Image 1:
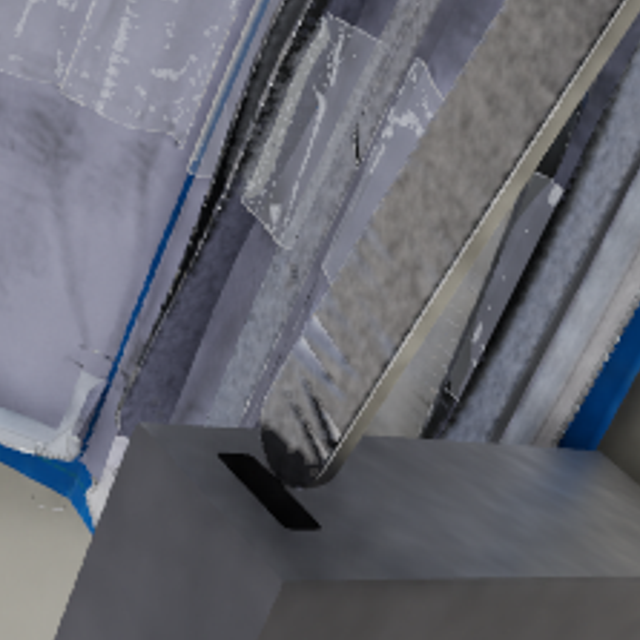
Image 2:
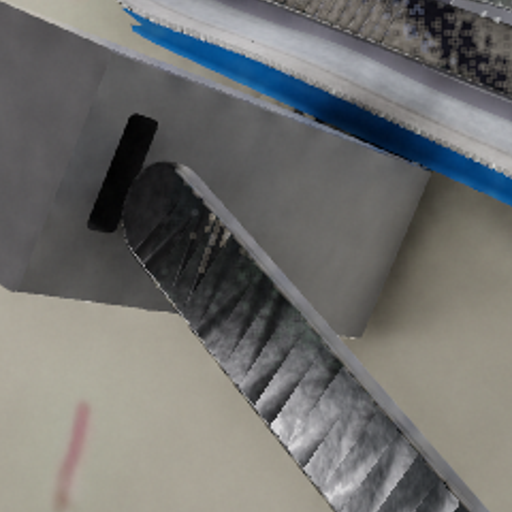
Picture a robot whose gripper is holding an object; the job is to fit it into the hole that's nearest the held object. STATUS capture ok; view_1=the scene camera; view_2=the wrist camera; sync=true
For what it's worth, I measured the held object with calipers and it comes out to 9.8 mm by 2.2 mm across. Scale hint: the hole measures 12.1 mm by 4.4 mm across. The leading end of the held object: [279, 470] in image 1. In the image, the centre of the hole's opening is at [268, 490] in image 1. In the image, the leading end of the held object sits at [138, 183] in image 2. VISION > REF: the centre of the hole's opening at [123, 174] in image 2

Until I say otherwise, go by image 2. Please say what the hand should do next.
Swing the object's tail end 16° toward the top of the picture and 5° away from the viewer, pivoting on its leading end. Twist it 3° clockwise, as seen from its tail end. Then push it straight in.
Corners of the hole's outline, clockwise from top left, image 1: [213, 452], [252, 454], [325, 530], [286, 529]
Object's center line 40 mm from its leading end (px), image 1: [503, 108]
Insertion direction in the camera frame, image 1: [-0.40, 0.78, 0.48]
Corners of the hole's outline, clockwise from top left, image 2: [131, 111], [160, 121], [115, 234], [84, 228]
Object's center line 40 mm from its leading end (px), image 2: [382, 477]
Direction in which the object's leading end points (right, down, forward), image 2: [-0.53, -0.56, 0.63]
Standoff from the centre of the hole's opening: 2.2 mm
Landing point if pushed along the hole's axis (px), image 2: [122, 175]
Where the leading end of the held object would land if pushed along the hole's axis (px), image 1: [269, 491]

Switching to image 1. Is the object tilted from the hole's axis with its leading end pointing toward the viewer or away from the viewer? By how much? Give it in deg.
Away, 16°
